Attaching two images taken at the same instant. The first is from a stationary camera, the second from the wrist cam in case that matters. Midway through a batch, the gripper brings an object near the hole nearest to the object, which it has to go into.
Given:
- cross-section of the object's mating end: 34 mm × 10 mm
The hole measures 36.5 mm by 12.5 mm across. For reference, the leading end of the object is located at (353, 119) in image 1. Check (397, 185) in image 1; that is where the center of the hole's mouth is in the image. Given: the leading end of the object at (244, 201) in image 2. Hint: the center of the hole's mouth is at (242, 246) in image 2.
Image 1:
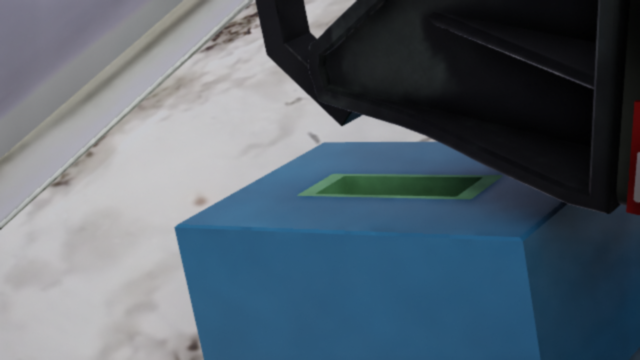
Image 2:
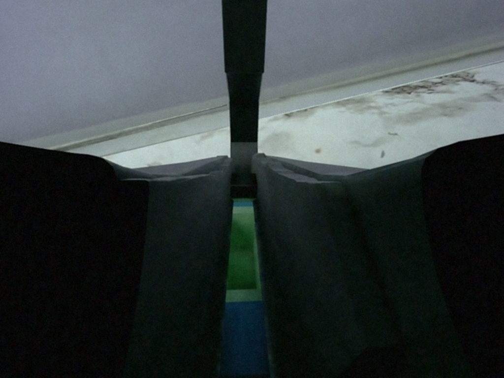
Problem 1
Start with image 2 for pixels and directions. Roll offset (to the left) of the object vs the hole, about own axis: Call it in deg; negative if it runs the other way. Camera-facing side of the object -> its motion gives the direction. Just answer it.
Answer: 2.3
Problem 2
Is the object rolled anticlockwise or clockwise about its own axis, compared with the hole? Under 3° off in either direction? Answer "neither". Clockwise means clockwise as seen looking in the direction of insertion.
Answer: neither
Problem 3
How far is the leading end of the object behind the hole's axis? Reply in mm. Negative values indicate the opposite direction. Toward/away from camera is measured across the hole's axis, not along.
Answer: 9
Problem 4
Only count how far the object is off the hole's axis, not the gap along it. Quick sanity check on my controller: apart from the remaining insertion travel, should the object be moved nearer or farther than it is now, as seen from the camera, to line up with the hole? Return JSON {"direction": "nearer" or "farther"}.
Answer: {"direction": "nearer"}
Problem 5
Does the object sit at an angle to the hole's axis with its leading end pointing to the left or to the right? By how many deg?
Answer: Right, 1.1°
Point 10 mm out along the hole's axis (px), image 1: (390, 142)
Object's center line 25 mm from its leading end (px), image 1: (332, 9)
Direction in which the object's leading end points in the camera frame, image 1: [0.19, 0.94, 0.29]
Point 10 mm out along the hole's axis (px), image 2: (243, 228)
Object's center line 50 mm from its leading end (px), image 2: (244, 60)
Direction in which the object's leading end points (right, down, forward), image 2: [-0.02, 0.77, 0.64]
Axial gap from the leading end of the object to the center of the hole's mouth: 15 mm
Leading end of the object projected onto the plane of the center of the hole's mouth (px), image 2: (243, 229)
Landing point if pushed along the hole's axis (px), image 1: (365, 184)
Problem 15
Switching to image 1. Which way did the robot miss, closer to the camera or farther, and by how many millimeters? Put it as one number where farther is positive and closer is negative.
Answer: +5 mm
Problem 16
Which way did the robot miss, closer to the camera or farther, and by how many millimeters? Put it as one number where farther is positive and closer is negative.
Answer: +5 mm
